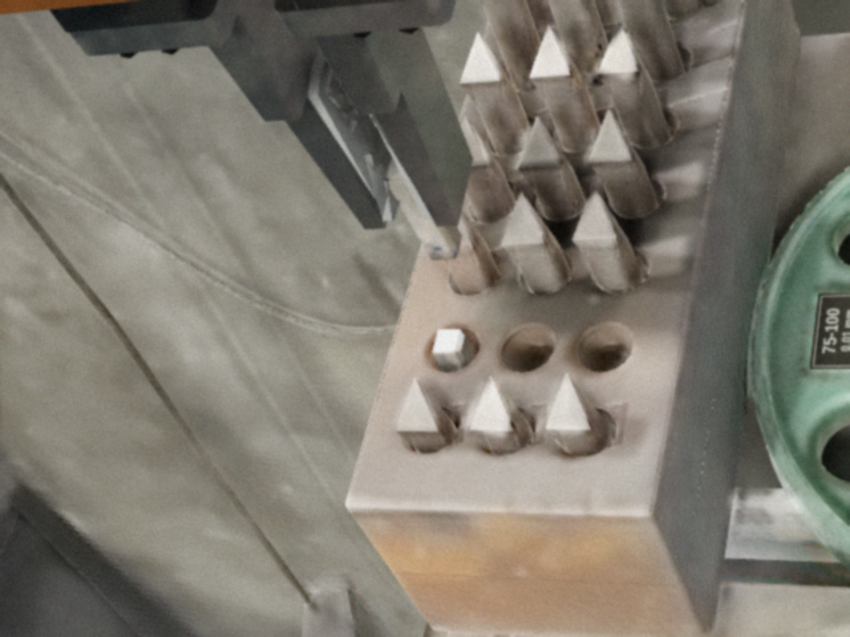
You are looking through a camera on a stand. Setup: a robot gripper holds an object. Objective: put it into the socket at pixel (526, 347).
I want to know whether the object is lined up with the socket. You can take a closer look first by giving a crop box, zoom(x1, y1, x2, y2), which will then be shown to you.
zoom(400, 130, 650, 380)
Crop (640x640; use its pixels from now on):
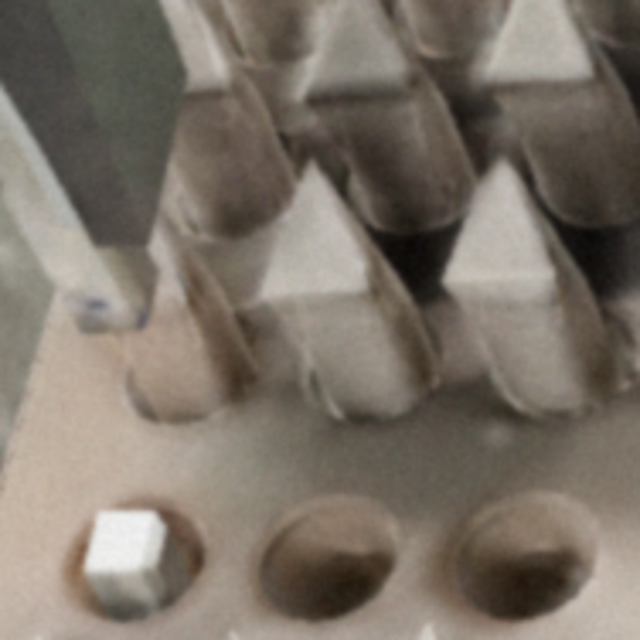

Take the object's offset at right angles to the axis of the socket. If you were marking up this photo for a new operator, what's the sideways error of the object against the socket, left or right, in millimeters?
Left, 5.5 mm

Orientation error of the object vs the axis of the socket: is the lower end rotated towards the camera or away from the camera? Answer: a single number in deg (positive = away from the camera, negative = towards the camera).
+4

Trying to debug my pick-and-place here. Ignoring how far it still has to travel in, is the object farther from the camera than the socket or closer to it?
Farther

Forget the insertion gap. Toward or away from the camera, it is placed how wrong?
Too far away from the camera

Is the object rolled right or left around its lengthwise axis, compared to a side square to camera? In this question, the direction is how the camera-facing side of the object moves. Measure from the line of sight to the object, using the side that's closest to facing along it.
Left

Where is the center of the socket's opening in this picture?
(325, 559)

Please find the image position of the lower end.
(124, 301)

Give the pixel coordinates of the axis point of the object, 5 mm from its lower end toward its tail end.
(103, 264)

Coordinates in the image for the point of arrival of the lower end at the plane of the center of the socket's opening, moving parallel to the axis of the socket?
(231, 515)

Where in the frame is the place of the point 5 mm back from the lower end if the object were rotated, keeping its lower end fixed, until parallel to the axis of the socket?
(104, 260)
